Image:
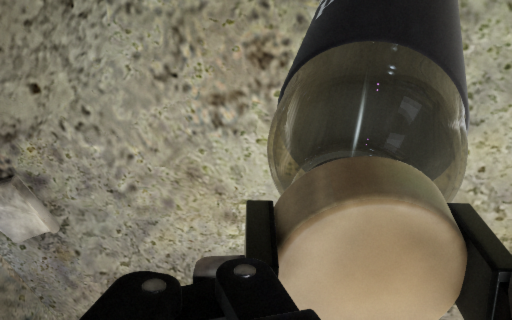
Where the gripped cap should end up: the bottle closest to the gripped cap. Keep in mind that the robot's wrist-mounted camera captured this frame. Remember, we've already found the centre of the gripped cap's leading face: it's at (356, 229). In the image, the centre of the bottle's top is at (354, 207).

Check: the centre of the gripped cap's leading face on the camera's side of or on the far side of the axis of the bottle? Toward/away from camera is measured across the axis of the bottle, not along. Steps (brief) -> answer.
Leading end at (356, 229), bottle at (354, 207)
Gap along the axis ≈ 13.8 mm
Pushed straight on, it lands at (361, 200)
Its miss has a component of 8.8 px towards the camera
Scale that way ≈ 2.64 px/mm
Offset = 8.8 / 2.64 = 3.3 mm
Final answer: Camera's side

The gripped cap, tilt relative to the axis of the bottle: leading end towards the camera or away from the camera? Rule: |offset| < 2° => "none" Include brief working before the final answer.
Leading end at (356, 229)
20 mm back along its center line: (368, 277)
If it were straight, that would be at (348, 279)
The difference has a component of 4.0 px towards the camera
At about 2.87 px/mm, that's 4.0 / 2.87 = 1.4 mm
Its back end leans asin(1.4 / 20) = 4° that way, so its leading end points away from the camera
Final answer: Away

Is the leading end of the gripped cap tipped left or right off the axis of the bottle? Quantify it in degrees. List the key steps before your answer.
Leading end at (356, 229)
20 mm back along its center line: (368, 277)
If it were straight, that would be at (348, 279)
The difference has a component of 19.3 px right
At about 4.05 px/mm, that's 19.3 / 4.05 = 4.8 mm
Its back end leans asin(4.8 / 20) = 14° that way, so its leading end points left
Final answer: Left, 14°
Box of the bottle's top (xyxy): [288, 150, 425, 258]
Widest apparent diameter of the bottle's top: 138 px
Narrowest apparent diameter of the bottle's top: 106 px
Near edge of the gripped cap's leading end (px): (367, 152)
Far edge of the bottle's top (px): (346, 258)
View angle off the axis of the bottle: 38°
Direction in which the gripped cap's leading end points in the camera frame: [-0.01, -0.51, 0.86]
